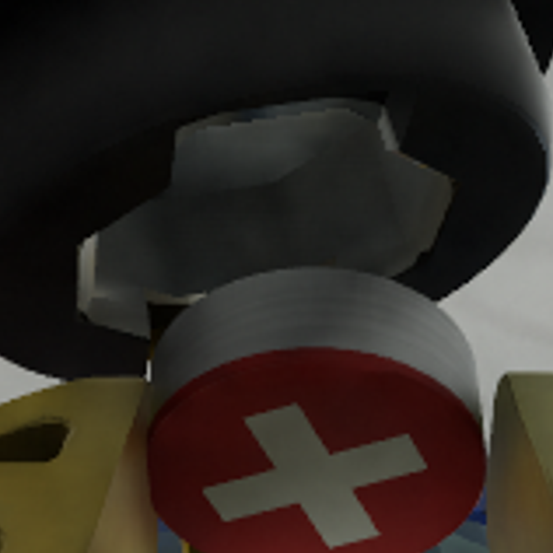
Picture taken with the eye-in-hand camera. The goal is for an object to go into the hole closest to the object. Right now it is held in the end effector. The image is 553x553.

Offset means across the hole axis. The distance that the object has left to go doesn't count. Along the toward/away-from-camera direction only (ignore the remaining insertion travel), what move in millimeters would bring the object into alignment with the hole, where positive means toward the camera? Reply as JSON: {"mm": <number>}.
{"mm": 5.3}
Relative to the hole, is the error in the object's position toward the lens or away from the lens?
Away from the lens
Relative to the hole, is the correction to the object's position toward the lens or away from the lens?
Toward the lens
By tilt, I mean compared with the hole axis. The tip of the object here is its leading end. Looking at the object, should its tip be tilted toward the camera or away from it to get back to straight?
toward
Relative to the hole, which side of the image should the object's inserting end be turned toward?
Left
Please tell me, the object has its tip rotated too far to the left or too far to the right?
Too far to the right.
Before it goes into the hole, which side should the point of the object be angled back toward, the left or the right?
It should be angled back toward the left.
